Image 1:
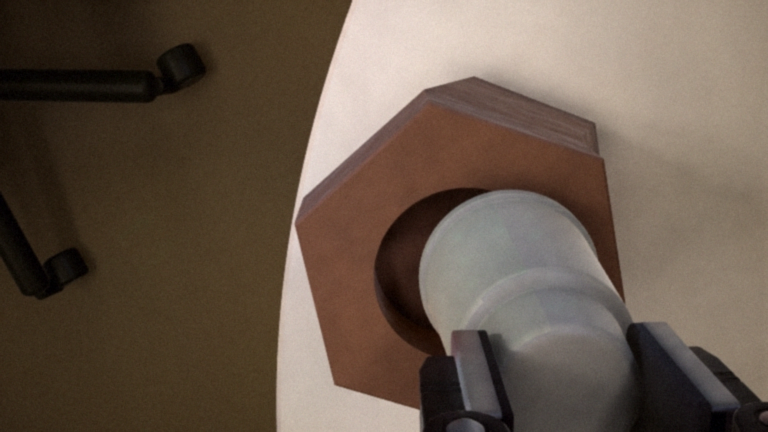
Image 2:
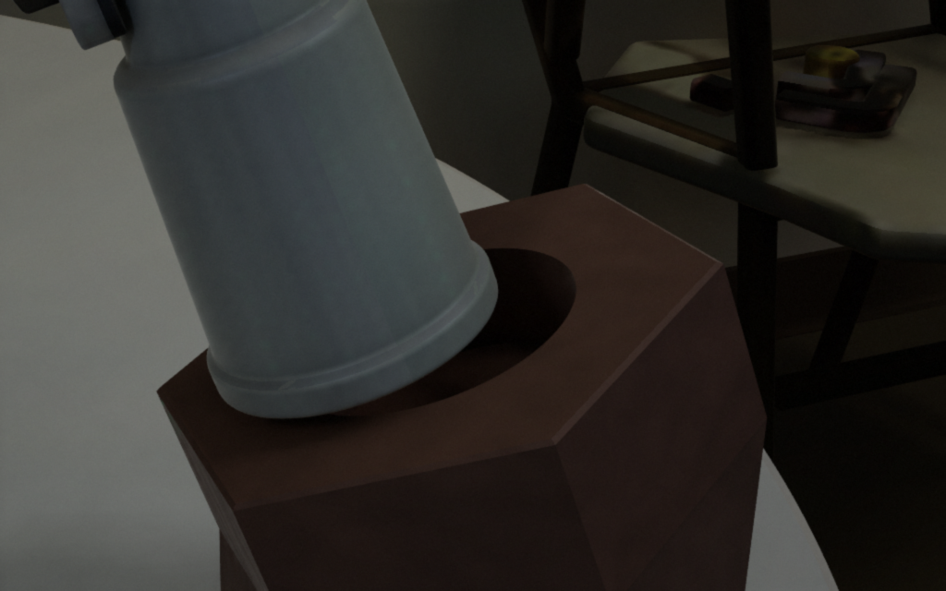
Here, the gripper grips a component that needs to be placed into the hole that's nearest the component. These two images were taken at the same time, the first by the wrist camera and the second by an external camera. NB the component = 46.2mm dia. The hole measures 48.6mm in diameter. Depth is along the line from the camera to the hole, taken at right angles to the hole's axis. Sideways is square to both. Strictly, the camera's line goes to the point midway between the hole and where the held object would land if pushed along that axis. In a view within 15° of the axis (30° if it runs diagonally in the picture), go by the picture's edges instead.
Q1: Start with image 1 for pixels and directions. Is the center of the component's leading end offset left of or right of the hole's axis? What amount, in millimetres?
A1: 10 mm right
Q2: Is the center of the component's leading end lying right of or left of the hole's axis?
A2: Right
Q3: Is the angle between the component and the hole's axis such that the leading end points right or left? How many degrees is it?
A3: 0°
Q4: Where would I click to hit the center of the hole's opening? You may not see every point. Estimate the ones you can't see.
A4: (464, 276)
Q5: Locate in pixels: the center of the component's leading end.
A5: (506, 274)
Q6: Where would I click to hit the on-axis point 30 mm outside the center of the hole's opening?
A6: (477, 318)
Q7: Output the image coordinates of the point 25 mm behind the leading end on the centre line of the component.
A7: (523, 309)
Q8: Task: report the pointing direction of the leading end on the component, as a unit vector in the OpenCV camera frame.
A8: [-0.02, -0.26, 0.97]
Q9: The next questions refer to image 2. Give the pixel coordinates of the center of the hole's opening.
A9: (427, 326)
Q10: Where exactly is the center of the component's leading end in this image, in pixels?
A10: (357, 334)
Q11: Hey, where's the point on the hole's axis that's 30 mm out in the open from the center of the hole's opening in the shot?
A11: (365, 158)
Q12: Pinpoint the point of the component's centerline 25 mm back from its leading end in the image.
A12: (301, 194)
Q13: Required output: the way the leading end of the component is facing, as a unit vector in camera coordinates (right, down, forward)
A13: [0.31, 0.85, 0.43]
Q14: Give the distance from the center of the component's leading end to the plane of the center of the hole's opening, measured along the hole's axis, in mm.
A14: 4
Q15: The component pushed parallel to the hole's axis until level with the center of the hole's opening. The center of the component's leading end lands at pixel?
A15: (366, 355)
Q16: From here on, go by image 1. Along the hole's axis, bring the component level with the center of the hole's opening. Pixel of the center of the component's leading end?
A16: (504, 270)
